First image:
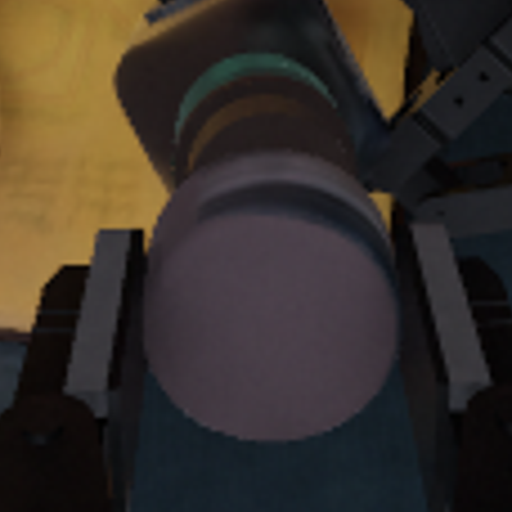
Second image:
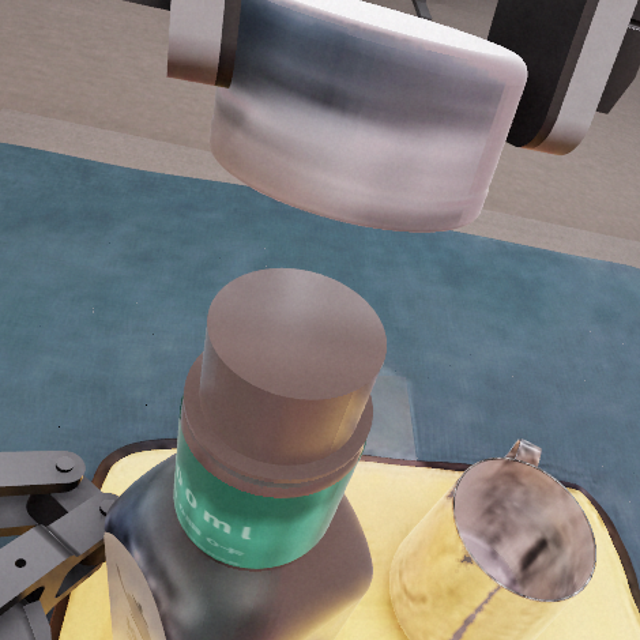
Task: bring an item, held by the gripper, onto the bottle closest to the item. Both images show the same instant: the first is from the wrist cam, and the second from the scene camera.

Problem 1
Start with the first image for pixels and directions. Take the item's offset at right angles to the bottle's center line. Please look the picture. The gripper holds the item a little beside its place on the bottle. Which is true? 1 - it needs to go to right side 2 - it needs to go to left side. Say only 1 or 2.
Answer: 1
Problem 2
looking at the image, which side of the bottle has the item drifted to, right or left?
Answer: left
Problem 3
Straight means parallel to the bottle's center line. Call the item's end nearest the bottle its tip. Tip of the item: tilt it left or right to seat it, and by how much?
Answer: Left by 2.8°
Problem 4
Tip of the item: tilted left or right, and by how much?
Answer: Right by 2.8°
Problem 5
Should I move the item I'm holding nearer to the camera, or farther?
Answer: I should move it nearer.
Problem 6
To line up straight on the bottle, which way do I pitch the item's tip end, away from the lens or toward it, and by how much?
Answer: Away from the lens, 11.2°
